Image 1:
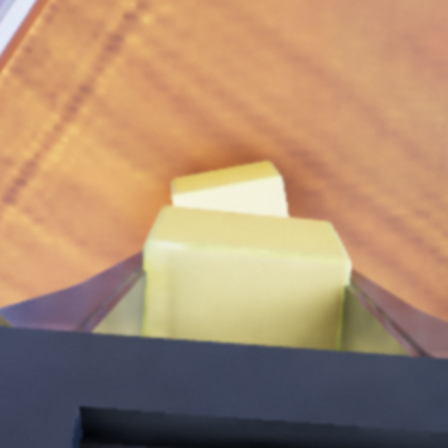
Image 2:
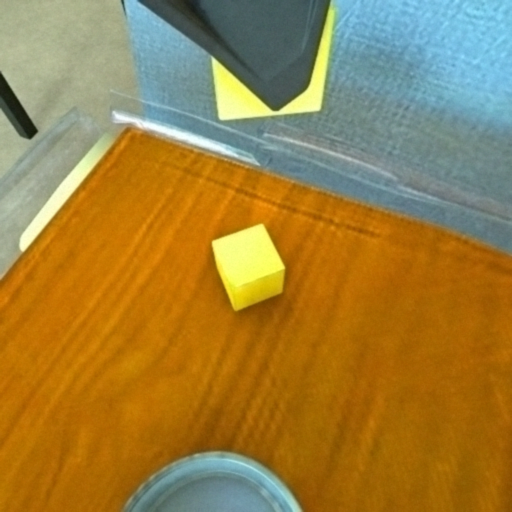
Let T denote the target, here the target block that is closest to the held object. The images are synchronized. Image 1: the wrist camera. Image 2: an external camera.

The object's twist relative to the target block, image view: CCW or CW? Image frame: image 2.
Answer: CW
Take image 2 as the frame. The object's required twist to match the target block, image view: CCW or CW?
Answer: CCW
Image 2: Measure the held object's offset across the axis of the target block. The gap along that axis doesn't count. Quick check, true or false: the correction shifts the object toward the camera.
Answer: True
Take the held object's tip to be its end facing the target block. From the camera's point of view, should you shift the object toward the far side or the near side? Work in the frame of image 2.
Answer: The near side
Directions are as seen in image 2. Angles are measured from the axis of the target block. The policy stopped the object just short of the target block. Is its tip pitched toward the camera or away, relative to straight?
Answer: Its tip is pitched toward the camera.
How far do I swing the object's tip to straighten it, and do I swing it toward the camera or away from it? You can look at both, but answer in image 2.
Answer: 4°, away from the camera
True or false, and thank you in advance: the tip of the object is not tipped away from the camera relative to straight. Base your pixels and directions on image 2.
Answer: True
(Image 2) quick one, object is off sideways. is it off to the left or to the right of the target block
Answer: to the right
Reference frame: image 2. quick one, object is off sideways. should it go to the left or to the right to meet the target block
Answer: to the left
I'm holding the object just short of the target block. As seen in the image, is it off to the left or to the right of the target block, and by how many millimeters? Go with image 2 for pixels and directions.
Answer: To the right, 8 mm
